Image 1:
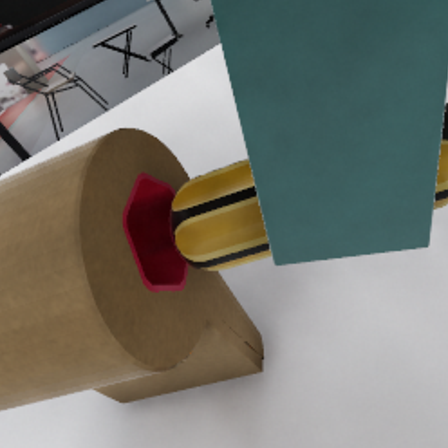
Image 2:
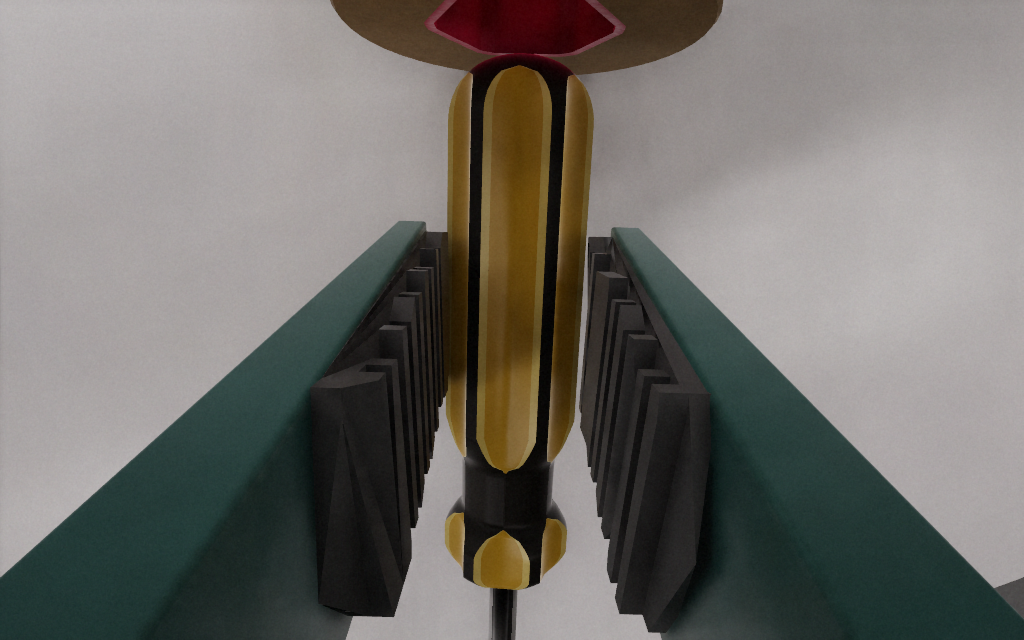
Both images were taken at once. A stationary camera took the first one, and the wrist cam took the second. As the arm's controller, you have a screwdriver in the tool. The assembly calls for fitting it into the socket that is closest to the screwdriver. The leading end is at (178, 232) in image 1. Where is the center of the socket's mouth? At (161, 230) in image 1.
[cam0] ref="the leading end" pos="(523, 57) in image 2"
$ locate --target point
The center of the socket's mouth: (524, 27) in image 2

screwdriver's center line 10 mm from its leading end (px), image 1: (218, 219)
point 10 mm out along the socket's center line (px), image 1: (201, 216)
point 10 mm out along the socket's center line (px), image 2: (521, 106)
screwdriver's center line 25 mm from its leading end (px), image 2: (516, 238)
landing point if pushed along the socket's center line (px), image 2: (524, 33)
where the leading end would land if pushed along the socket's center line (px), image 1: (166, 236)
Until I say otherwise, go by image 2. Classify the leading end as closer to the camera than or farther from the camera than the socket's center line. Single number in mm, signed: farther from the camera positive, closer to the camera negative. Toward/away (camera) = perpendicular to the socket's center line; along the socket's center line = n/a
2
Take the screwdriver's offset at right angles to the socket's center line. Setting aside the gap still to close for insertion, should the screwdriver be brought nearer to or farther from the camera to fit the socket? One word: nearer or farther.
nearer
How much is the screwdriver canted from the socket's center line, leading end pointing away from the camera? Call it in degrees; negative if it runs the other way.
-1
